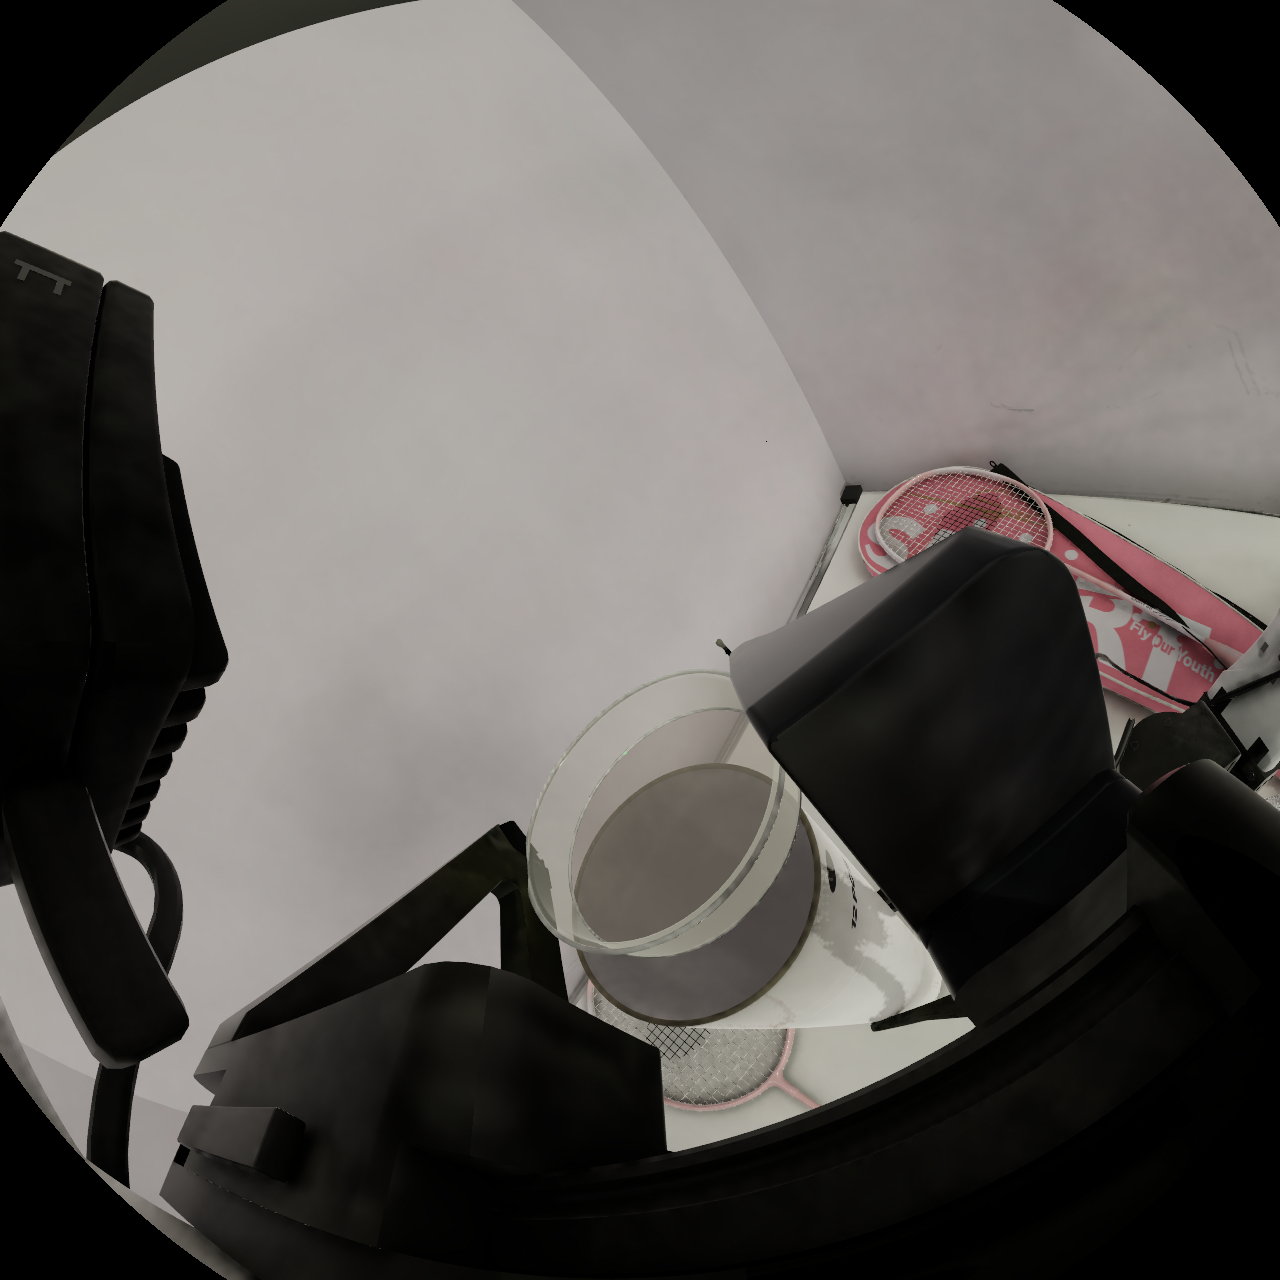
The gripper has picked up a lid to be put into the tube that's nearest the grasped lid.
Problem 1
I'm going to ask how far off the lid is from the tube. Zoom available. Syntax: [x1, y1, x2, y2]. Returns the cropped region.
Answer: [460, 540, 960, 1040]
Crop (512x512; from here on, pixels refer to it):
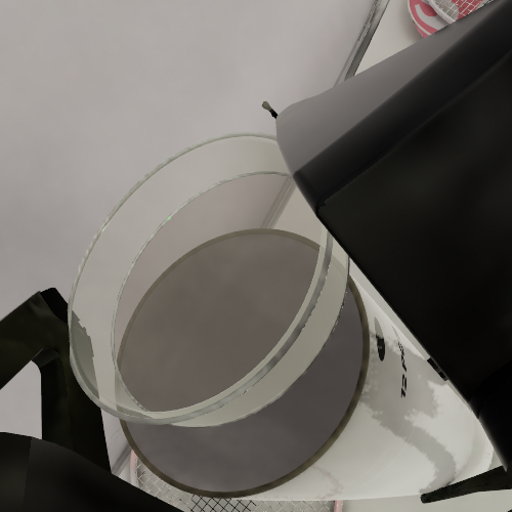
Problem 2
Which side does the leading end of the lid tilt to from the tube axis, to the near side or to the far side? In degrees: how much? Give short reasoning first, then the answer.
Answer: Leading end at [217, 290]
10 mm back along its center line: [189, 270]
If it were straight, that would be at [192, 273]
The difference has a component of 4.0 px to the far side
At about 3.69 px/mm, that's 4.0 / 3.69 = 1.1 mm
Its rear end leans asin(1.1 / 10) = 6° that way, so its leading end points to the near side
Final answer: 6° to the near side
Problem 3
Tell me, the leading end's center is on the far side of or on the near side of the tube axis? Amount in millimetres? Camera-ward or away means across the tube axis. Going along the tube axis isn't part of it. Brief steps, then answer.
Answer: Leading end at [217, 290], tube at [226, 355]
Gap along the axis ≈ 10.8 mm
Pushed straight in, it lands at [241, 306]
Its miss has a component of 13.8 px to the far side
Scale that way ≈ 3.61 px/mm
Offset = 13.8 / 3.61 = 3.8 mm
Final answer: 3.8 mm to the far side
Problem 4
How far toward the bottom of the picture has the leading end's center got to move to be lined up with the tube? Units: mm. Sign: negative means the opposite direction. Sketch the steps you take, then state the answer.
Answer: Leading end at [217, 290], tube at [226, 355]
Gap along the axis ≈ 10.8 mm
Pushed straight in, it lands at [241, 306]
Its miss has a component of 50.1 px toward the top of the picture
Scale that way ≈ 4.37 px/mm
Offset = 50.1 / 4.37 = 11.5 mm
Final answer: 11.5
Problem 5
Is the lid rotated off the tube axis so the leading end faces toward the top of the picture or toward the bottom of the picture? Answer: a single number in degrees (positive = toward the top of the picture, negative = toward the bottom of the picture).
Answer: -1
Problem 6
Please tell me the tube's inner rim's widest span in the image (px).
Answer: 271
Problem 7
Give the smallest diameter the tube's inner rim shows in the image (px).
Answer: 228
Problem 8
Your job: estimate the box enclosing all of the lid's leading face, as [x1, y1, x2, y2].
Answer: [113, 172, 350, 427]
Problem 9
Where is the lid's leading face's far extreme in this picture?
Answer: [142, 249]
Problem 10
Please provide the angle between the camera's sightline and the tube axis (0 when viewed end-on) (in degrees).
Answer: 34
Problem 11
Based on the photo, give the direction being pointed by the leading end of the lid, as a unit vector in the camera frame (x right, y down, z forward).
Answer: [0.61, 0.63, 0.49]
